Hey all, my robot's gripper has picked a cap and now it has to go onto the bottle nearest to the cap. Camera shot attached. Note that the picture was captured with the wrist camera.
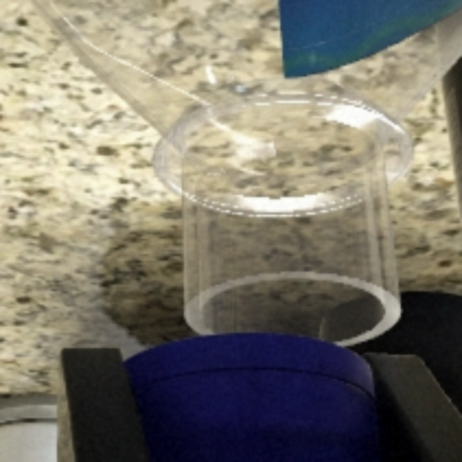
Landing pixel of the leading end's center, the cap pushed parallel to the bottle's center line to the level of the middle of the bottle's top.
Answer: (235, 310)

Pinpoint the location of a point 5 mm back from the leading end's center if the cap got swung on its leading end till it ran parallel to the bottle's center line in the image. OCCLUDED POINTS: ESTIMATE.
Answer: (240, 421)

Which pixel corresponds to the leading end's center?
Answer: (238, 379)

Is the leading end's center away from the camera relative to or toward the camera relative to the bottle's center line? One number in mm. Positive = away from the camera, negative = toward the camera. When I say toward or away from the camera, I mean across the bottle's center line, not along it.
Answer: -2

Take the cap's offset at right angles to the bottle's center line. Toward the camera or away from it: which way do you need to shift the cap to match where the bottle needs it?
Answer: Away

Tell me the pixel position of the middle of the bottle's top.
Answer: (291, 314)

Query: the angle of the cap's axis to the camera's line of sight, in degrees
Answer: 70 degrees

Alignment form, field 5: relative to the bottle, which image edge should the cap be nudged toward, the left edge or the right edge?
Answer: Right edge

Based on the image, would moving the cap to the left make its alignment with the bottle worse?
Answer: Yes

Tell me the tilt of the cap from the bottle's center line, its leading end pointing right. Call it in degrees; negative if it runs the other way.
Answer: -2

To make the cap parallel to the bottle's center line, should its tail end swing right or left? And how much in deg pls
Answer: Left, 2 degrees

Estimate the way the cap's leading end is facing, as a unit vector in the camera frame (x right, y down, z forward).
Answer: [0.03, -0.85, 0.53]

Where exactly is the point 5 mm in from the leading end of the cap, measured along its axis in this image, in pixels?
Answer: (242, 421)

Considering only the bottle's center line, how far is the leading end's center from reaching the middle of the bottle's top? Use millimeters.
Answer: 8 mm
